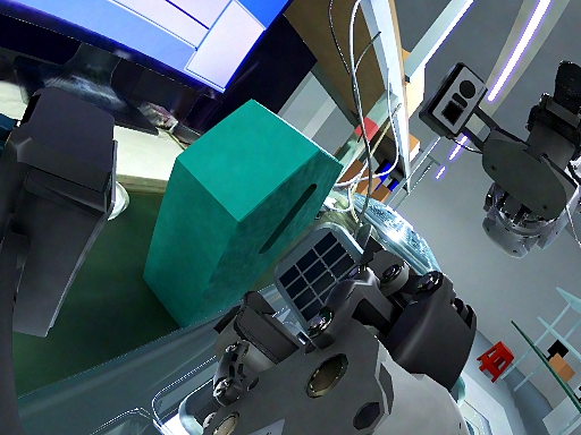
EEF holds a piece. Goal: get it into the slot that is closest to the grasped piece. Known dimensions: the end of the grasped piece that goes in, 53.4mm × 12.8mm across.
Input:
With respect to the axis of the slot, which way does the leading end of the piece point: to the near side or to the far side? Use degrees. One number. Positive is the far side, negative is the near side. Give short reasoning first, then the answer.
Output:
If it were straight, the piece would be seen about 78° from end-on
It's seen about 67° from end-on
Its rear end leans 78 - 67 = 11° to the near side, so its leading end points to the far side
Answer: 11

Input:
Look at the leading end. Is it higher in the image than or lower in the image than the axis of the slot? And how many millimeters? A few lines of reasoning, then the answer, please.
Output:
Leading end at (299, 244), slot at (287, 220)
Gap along the axis ≈ 14.7 mm
Pushed straight in, it lands at (282, 228)
Its miss has a component of 9.5 px toward the bottom of the picture
Scale that way ≈ 1.67 px/mm
Offset = 9.5 / 1.67 = 5.7 mm
Answer: Lower, 5.7 mm

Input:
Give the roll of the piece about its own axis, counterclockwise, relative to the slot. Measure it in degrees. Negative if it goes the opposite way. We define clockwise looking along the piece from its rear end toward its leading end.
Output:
-3

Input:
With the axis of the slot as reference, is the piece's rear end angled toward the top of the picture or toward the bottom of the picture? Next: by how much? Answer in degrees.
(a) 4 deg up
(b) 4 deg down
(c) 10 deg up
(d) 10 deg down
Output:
d

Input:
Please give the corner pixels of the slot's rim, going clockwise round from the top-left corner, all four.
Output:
(311, 182), (318, 185), (266, 252), (256, 254)

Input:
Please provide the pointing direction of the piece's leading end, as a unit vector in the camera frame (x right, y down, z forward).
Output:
[-0.52, -0.71, 0.48]

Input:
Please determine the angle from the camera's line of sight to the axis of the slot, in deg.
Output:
73 deg
